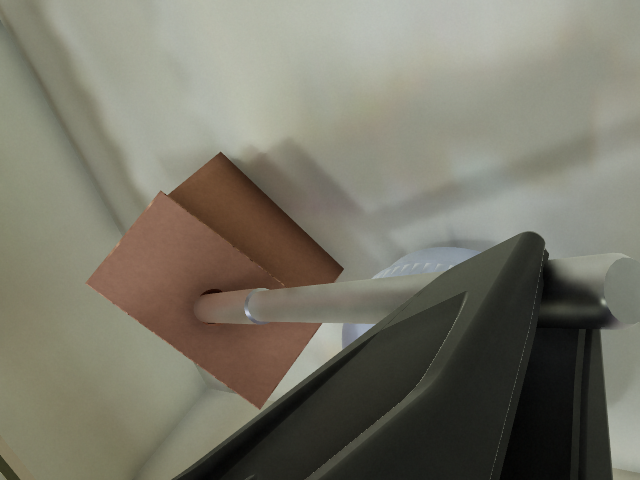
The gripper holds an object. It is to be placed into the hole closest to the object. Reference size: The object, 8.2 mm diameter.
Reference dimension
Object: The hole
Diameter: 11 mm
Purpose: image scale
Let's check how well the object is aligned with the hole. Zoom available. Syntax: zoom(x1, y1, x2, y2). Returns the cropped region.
zoom(150, 260, 260, 370)
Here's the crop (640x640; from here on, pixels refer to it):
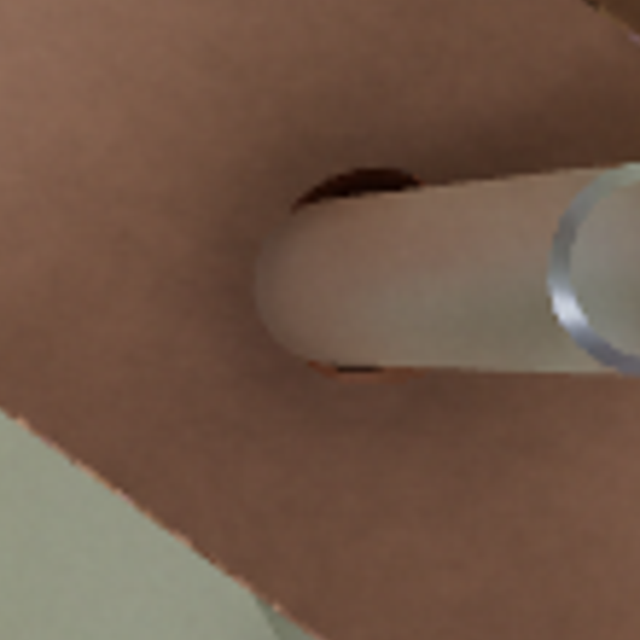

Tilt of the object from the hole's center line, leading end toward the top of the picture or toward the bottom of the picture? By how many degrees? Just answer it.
Down, 3°

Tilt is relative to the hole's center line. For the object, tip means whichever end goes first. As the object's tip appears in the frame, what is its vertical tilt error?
Tip tilted down

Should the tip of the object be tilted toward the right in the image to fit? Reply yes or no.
yes
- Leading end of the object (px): (334, 281)
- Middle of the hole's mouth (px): (375, 277)
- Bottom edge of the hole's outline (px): (374, 387)
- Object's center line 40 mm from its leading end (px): (575, 271)
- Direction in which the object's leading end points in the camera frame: [-0.40, 0.10, 0.91]

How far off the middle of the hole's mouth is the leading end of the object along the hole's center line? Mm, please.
Unclear when looking along the axis: roughly 0 to 15 mm. A look from the side would settle it.
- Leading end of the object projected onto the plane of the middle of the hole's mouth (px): (333, 280)
